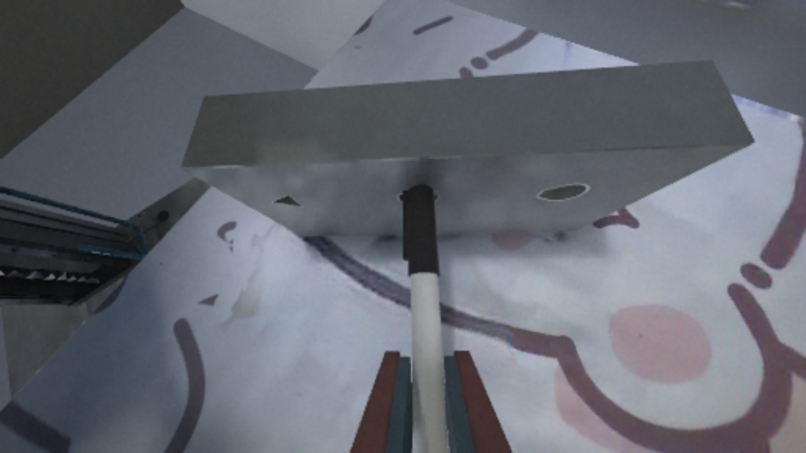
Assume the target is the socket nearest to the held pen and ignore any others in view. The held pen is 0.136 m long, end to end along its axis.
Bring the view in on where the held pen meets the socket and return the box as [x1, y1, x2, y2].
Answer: [330, 110, 510, 290]
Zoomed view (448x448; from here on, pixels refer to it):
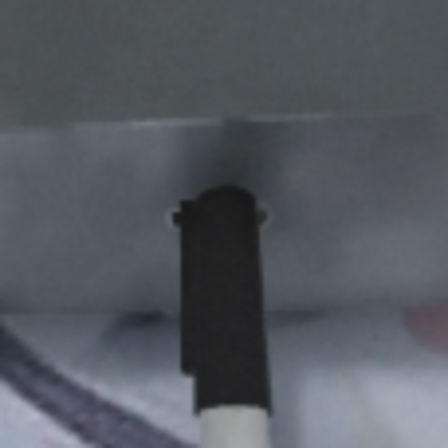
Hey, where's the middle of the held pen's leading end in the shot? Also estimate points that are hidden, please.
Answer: (218,200)
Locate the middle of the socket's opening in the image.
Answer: (219,218)
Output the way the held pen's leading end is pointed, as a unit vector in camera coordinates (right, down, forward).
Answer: [0.00, -0.92, 0.39]
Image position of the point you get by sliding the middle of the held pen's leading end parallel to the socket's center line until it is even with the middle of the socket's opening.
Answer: (218,189)
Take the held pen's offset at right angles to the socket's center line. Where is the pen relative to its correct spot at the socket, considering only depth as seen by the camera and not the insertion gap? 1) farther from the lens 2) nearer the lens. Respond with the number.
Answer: 2
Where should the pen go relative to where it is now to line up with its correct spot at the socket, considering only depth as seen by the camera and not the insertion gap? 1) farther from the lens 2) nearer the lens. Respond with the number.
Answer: 1
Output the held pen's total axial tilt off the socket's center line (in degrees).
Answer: 5
